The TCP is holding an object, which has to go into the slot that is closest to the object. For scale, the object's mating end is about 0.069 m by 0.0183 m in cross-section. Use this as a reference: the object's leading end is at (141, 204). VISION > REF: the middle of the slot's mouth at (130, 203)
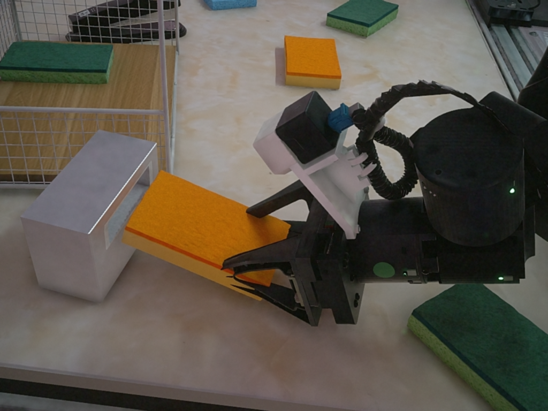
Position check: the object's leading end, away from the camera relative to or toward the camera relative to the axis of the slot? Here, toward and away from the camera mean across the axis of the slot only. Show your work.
Leading end at (141, 204), slot at (130, 203)
Gap along the axis ≈ 6.6 mm
Pushed straight in, it lands at (133, 202)
Its miss has a component of 2.6 px away from the camera
Scale that way ≈ 0.5 px/mm
Offset = 2.6 / 0.5 = 5.2 mm
=> Away
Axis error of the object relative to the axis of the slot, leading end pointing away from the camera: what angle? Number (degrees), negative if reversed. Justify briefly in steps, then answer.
If it were straight, the object would be seen about 69° from end-on
It's seen about 81° from end-on
Its back end leans 81 - 69 = 12° away from the camera, so its leading end points toward the camera
=> -12
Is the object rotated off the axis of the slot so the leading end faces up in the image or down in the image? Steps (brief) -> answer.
Leading end at (141, 204)
50 mm back along its center line: (201, 230)
If it were straight, that would be at (202, 219)
The difference has a component of 10.8 px down in the image
At about 1.33 px/mm, that's 10.8 / 1.33 = 8.1 mm
Its back end leans asin(8.1 / 50) = 9° that way, so its leading end points up in the image
=> Up
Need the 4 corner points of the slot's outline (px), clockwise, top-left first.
(148, 165), (150, 185), (109, 243), (106, 223)
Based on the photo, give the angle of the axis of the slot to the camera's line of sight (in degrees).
68
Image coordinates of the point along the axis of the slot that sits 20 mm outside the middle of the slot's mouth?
(154, 209)
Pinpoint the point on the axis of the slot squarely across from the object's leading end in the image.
(138, 204)
